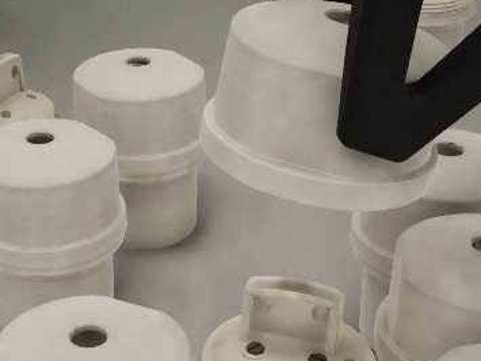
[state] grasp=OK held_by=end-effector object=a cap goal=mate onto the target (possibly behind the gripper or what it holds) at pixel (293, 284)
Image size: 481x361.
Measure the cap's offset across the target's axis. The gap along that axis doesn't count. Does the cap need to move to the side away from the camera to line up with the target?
Yes
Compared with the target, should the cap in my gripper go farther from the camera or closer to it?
It should go farther from the camera.
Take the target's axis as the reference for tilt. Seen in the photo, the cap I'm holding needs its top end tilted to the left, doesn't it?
Yes
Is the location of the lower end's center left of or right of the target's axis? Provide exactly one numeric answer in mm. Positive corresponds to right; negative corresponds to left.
3
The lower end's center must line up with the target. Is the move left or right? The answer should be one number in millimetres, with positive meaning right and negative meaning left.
-3
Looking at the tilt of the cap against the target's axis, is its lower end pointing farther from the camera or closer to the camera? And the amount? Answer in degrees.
Closer, 3°
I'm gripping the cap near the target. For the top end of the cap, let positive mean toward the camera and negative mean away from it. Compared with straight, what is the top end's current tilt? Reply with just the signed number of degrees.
-3
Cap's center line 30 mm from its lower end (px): [345, 22]
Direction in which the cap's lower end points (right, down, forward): [-0.12, 0.85, 0.50]
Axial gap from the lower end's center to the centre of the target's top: 39 mm
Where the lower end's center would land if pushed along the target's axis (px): [304, 305]
